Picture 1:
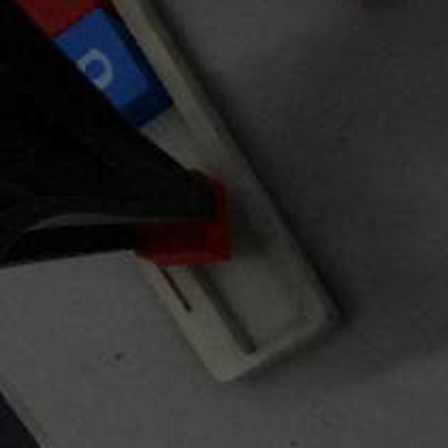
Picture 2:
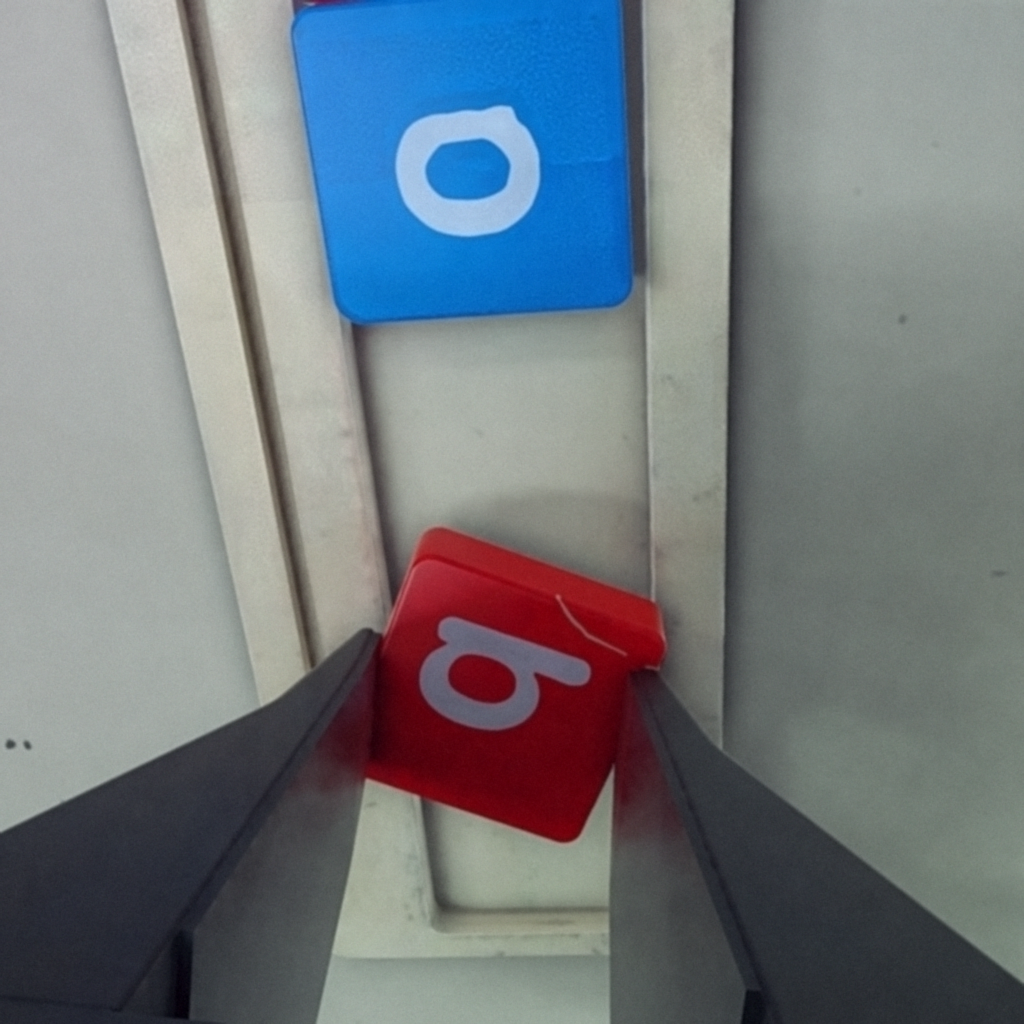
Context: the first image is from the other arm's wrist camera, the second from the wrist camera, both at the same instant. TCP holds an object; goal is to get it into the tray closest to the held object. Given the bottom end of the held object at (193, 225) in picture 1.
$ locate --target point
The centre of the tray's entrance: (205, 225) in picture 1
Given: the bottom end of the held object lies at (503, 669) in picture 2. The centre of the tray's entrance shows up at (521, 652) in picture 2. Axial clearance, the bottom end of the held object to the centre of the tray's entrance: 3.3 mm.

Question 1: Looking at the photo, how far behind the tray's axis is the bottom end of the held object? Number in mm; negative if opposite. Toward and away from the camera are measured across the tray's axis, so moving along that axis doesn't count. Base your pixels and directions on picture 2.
0.4

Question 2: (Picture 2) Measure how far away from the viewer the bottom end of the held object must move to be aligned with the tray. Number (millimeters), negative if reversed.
-0.4

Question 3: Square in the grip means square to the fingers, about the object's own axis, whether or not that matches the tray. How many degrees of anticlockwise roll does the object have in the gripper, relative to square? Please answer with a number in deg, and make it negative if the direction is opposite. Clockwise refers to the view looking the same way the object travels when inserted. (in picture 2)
-14.8

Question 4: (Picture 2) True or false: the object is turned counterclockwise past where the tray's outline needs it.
False

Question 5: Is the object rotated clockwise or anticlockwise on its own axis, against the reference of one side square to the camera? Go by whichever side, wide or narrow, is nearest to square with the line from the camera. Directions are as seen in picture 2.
clockwise

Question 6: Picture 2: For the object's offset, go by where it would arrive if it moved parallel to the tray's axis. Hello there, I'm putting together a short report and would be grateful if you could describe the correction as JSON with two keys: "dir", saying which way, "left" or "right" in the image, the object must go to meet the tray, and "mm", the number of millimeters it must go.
{"dir": "right", "mm": 2.1}

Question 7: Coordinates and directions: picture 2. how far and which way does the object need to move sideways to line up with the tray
2.1 mm right

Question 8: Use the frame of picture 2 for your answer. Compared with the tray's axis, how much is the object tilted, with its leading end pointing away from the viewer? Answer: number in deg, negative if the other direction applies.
7.9
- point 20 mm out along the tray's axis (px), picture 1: (148, 205)
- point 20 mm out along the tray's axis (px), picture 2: (514, 756)
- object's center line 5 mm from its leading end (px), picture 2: (501, 689)
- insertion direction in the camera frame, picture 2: [0.05, -0.49, 0.87]
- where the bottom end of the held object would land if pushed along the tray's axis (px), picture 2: (505, 654)
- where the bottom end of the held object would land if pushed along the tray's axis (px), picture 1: (202, 228)
